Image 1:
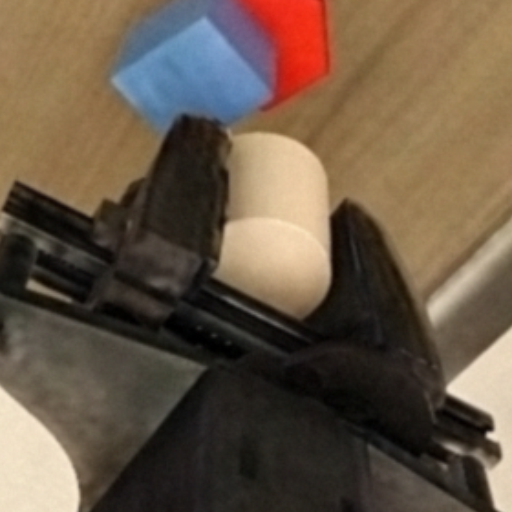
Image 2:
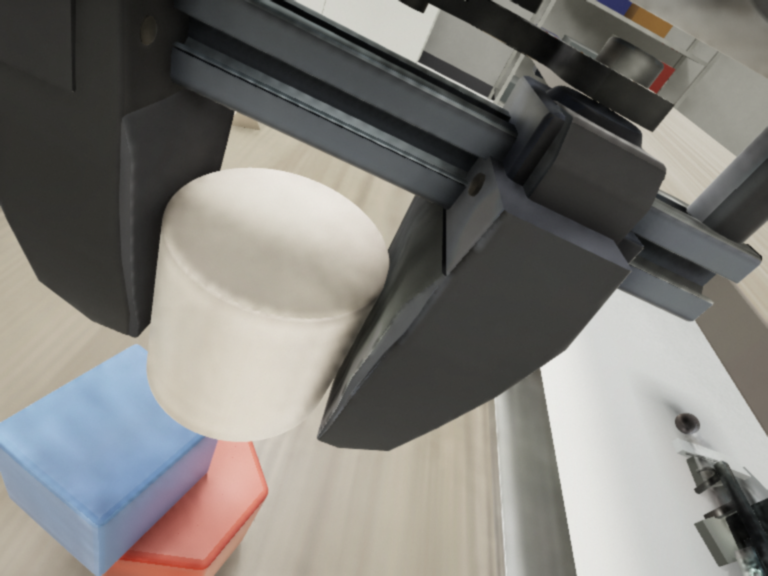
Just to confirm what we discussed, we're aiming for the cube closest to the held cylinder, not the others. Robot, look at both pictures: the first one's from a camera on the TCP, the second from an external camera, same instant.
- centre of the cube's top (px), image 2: x=119, y=420
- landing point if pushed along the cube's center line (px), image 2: x=219, y=440
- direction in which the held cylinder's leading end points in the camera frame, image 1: [0.07, -0.51, 0.86]
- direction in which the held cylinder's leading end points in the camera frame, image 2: [-0.39, 0.68, 0.62]
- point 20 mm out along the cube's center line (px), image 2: x=121, y=361
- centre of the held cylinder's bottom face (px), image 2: x=244, y=361

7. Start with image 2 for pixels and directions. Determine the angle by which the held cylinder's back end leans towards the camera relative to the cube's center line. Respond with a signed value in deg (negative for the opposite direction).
1
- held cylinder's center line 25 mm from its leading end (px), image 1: x=254, y=263
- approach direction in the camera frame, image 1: [0.07, -0.49, 0.87]

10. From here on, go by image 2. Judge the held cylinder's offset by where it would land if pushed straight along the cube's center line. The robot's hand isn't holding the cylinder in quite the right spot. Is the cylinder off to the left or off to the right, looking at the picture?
It's off to the right.

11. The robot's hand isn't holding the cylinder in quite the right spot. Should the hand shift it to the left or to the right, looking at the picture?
It should shift it to the left.
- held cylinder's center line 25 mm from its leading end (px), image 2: x=279, y=254
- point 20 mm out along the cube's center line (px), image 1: x=182, y=133
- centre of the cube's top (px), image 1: x=191, y=89

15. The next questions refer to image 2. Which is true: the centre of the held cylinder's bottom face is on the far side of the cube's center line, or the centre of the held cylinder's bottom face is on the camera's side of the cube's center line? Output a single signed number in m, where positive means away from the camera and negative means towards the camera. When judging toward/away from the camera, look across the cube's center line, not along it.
-0.004

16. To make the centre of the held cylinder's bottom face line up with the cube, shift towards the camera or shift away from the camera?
away
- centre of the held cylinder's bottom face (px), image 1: x=259, y=187
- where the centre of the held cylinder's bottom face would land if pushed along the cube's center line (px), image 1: x=264, y=119

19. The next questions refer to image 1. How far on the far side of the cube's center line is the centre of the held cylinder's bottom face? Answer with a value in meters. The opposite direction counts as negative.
0.006
